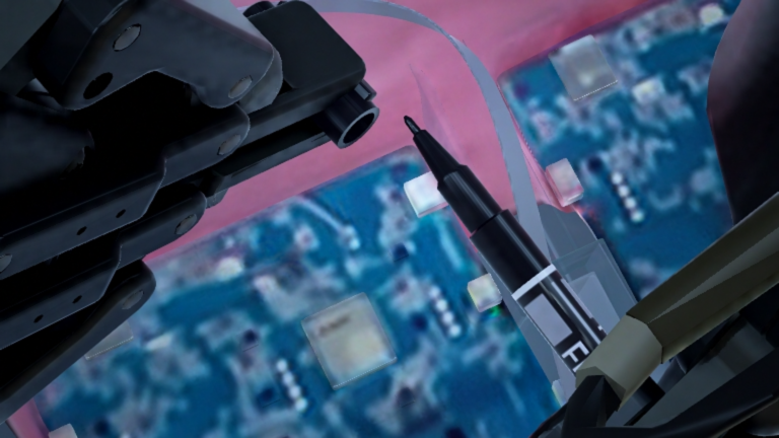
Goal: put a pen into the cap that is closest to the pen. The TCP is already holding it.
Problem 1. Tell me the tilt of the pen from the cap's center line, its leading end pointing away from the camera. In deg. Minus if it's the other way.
-10
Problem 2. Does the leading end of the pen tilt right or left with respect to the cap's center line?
right
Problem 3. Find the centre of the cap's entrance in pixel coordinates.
[358, 127]
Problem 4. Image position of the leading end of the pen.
[404, 116]
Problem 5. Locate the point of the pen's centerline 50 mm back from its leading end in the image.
[563, 321]
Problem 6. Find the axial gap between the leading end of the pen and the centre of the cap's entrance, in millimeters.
4.1 mm
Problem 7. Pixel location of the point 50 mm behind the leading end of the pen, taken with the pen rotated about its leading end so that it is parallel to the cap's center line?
[580, 300]
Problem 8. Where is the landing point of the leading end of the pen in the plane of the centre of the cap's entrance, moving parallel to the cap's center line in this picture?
[390, 101]
